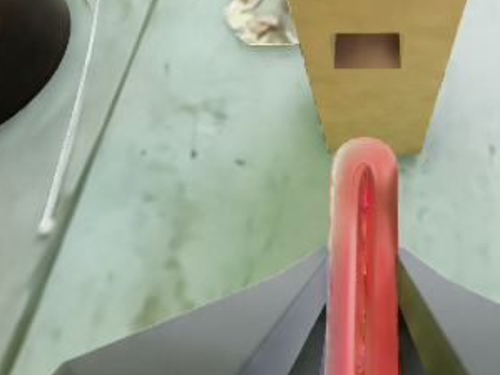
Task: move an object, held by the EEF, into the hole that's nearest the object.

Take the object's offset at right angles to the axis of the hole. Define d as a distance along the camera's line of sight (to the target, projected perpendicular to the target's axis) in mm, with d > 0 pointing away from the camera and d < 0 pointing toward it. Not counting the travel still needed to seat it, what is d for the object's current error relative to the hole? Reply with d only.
-1.6
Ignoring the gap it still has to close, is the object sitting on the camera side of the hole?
Yes
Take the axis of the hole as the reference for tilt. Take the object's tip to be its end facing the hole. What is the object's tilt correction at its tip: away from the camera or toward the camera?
The tip needs 8° away from the camera.
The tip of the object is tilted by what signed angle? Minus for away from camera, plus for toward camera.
+8°
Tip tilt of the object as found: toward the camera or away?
As found, the tip is tilted 8° toward the camera.
